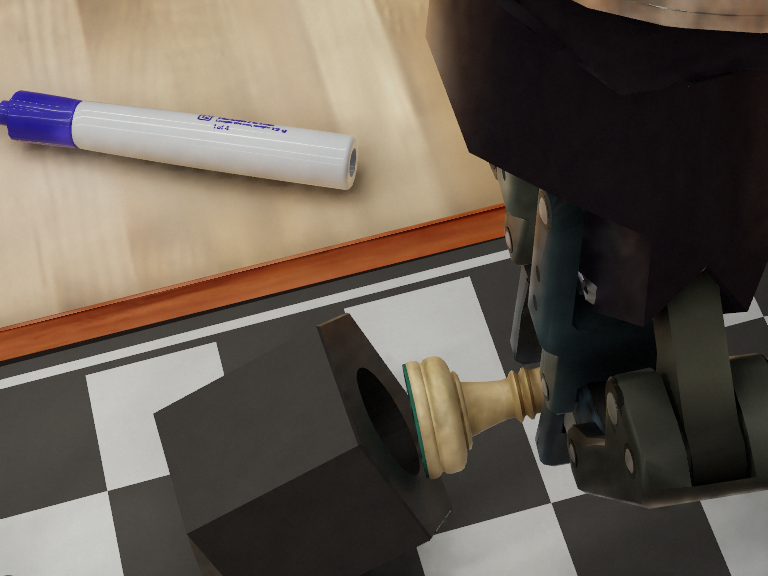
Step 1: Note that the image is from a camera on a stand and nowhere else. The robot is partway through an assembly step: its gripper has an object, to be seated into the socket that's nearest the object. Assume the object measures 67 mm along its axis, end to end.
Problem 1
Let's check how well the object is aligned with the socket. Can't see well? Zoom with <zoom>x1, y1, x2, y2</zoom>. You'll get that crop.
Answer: <zoom>290, 260, 580, 550</zoom>
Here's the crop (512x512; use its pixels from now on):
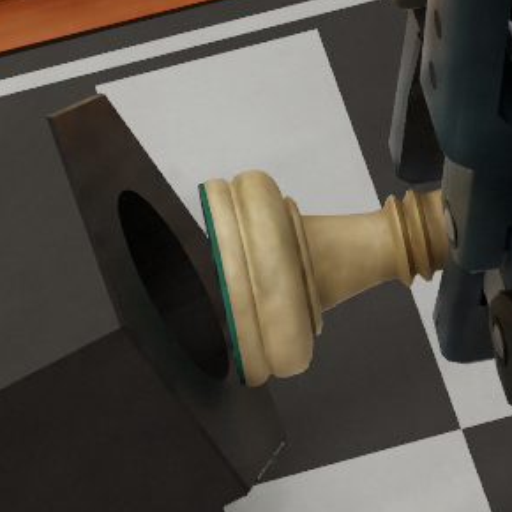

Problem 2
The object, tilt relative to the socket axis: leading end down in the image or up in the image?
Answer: Up

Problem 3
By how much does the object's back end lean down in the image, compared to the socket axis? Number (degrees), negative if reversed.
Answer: 14

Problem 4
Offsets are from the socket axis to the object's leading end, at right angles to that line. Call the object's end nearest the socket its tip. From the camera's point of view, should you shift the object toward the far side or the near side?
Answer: The far side

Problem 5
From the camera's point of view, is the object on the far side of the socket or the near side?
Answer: The near side

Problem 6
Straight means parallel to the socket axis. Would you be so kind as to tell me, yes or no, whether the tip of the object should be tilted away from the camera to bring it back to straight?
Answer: Yes

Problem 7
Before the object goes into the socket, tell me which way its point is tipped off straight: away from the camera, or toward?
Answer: Toward

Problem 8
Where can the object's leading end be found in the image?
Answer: (217, 286)

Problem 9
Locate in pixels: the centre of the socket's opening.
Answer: (174, 283)

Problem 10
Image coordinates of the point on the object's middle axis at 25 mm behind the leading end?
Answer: (403, 243)

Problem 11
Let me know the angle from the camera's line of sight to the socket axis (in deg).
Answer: 76°

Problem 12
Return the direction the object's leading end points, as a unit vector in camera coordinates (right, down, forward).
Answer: [-0.97, 0.23, 0.00]

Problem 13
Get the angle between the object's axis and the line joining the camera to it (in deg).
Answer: 90°

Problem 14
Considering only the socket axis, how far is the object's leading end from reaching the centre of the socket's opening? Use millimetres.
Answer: 5.7 mm

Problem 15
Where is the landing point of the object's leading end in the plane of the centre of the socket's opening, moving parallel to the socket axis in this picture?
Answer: (180, 306)
